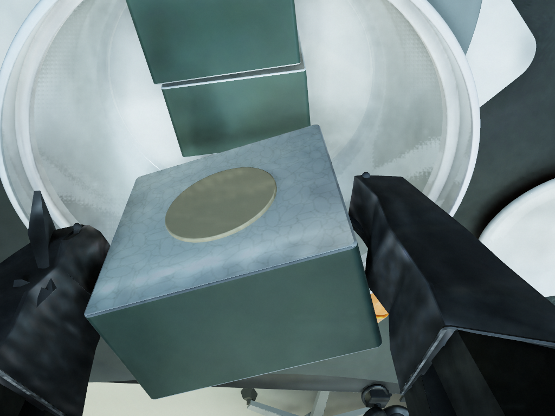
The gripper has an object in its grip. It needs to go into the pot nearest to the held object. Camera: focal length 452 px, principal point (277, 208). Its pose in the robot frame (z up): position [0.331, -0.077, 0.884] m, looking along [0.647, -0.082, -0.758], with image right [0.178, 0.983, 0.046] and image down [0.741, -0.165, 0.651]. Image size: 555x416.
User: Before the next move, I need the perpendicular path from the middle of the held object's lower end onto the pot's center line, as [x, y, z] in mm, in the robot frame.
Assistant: [13.5, -2.7, 0.0]
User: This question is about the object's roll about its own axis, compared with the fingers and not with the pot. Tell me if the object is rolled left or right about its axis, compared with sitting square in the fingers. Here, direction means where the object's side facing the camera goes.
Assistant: left
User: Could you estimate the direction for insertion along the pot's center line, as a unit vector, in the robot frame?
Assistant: [0.00, 0.00, -1.00]
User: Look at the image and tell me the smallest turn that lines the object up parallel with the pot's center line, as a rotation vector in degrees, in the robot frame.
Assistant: [2, 6, 0]
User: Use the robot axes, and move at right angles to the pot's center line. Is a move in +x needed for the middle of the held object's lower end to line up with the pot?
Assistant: yes
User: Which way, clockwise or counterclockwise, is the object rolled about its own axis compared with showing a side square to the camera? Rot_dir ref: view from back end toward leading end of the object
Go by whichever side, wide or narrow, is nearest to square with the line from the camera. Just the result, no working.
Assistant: counterclockwise
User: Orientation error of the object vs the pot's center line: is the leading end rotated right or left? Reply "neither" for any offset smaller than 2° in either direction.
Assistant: neither
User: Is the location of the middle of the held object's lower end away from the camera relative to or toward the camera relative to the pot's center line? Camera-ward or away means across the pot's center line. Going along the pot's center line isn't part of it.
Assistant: toward
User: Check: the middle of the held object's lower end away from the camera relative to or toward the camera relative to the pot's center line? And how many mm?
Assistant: toward, 14 mm
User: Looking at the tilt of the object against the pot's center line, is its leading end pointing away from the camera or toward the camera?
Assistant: away
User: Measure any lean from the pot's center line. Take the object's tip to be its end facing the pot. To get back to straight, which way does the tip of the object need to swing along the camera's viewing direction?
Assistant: Toward the camera
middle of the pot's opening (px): (245, 189)
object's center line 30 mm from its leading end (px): (241, 302)
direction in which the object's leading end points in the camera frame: [-0.06, -0.57, 0.82]
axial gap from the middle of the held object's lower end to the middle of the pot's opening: 19 mm
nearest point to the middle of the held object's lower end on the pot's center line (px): (244, 241)
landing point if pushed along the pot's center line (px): (243, 142)
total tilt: 6°
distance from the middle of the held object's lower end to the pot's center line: 14 mm
